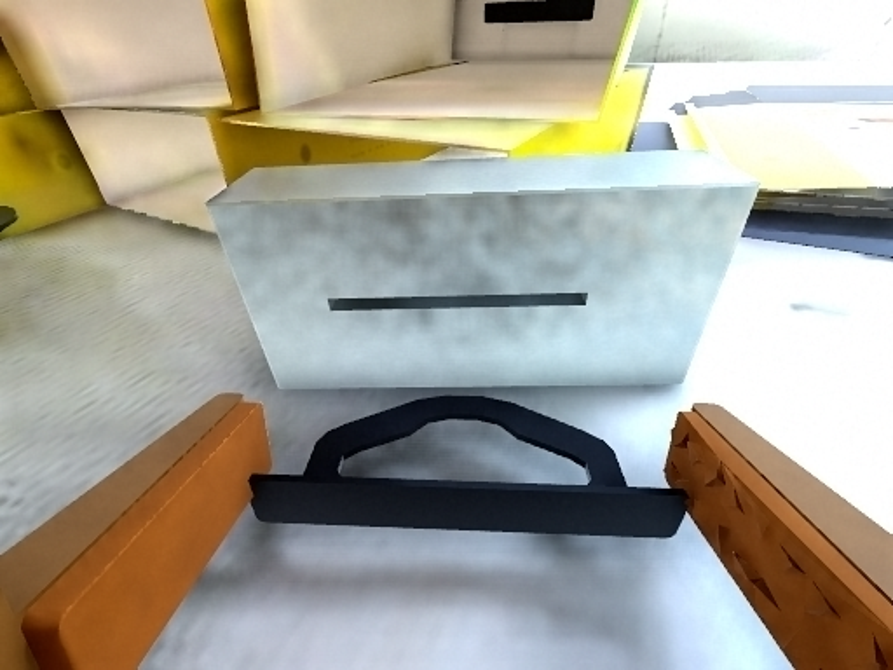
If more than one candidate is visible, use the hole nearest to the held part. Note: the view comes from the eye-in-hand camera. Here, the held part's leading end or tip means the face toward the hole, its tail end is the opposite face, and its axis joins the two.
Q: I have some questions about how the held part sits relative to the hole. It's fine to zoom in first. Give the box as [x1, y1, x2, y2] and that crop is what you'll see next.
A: [290, 130, 760, 600]
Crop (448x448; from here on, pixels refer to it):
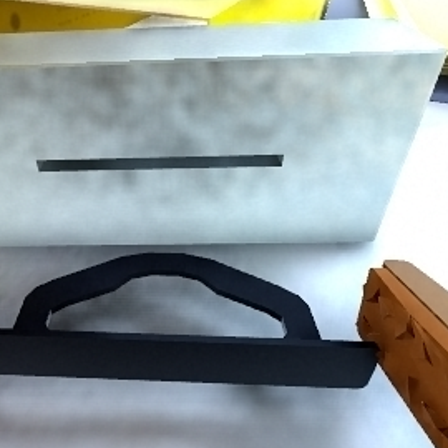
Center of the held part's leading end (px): (165, 255)
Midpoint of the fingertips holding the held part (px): (165, 294)
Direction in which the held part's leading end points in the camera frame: [0.05, -0.53, 0.85]
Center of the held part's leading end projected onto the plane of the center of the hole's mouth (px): (166, 215)
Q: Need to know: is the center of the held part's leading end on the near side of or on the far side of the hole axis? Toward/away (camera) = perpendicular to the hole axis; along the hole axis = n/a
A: Far side
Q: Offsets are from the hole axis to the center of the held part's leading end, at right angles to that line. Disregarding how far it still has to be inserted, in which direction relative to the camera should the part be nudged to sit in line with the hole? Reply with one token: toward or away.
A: toward
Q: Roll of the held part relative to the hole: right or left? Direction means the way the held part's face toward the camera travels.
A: Right
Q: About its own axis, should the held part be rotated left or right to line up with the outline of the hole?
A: Left
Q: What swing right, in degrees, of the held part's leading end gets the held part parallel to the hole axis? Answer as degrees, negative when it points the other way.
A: -1
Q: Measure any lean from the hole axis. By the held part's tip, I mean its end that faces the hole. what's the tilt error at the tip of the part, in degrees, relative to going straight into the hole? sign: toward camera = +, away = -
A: -5°
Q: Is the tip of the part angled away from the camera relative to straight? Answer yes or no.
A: yes
